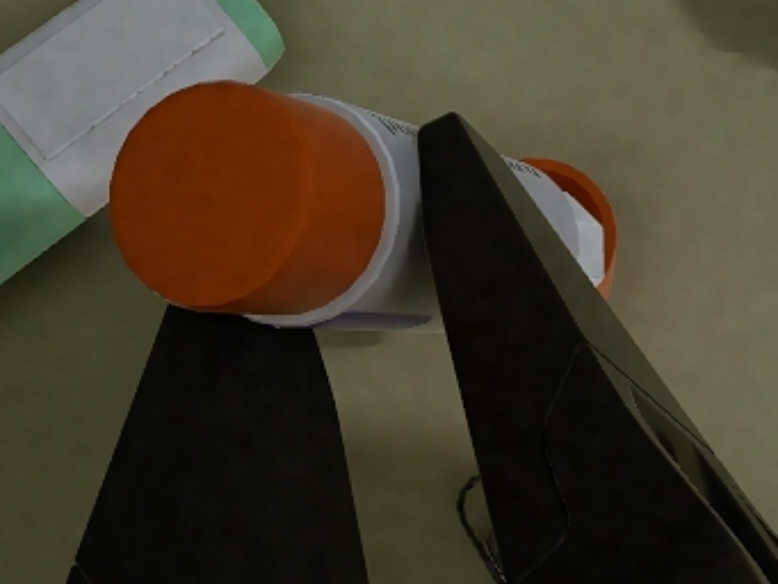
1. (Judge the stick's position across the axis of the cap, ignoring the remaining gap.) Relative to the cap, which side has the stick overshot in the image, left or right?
Right
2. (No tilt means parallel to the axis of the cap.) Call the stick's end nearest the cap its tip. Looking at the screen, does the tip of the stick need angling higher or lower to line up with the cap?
Lower
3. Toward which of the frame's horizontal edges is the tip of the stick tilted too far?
Toward the top edge
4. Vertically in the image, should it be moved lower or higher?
Higher
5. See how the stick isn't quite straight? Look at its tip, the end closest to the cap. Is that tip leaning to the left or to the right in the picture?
Right
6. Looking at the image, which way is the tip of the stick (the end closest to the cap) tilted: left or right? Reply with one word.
right
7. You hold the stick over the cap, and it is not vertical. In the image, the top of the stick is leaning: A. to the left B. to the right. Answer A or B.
A
